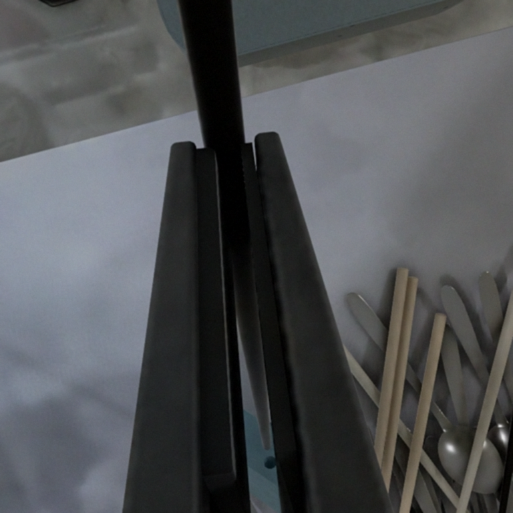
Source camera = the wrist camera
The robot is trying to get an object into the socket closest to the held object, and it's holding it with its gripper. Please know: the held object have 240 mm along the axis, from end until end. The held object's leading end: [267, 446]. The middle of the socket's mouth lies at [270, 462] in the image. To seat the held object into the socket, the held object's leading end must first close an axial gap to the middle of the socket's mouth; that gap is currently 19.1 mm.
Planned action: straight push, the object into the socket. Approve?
Not yet. Swing the object's tail end 13.4° away from the camera, pivoting on its leading end. Then push it straight in.
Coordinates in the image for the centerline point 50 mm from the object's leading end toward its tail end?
[263, 418]
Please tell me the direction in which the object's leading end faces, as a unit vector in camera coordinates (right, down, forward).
[0.05, 0.57, 0.82]
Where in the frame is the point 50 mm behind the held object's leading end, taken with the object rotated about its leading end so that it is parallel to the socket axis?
[260, 394]
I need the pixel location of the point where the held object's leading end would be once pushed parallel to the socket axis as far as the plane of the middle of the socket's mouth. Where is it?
[269, 462]
